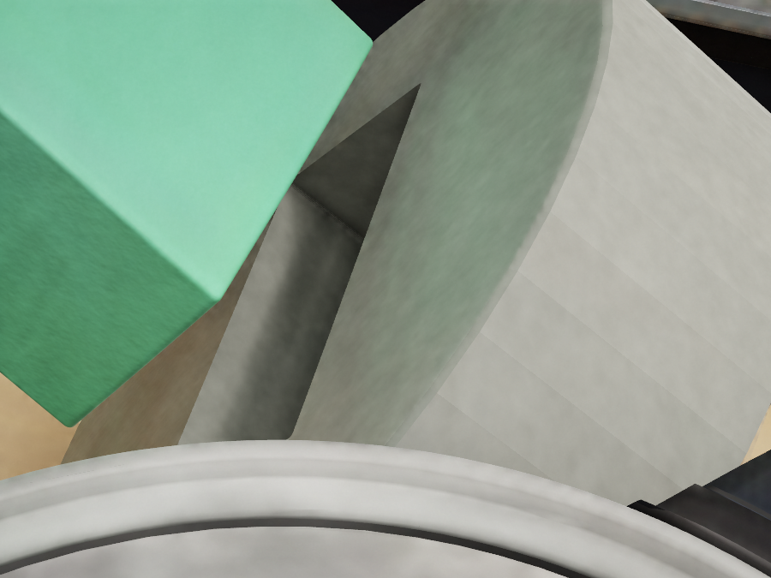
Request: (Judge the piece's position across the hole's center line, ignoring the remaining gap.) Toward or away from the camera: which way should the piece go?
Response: Away from the camera
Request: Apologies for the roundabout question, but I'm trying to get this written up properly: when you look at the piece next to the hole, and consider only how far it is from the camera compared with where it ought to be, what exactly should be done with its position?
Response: Move it farther from the camera
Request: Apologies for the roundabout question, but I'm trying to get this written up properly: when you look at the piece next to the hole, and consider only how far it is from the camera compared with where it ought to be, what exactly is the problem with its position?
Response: It's too close to the camera
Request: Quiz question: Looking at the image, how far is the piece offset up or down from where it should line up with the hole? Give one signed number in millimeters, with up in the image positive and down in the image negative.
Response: +3 mm
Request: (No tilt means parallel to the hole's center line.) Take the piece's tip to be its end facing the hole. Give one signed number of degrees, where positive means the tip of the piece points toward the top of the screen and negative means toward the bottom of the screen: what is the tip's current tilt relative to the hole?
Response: -5
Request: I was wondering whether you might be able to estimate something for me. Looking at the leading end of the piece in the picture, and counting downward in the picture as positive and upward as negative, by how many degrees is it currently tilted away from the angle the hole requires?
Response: +5°
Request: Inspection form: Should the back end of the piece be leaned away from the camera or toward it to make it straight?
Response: The back end should be leaned 7° toward the camera.
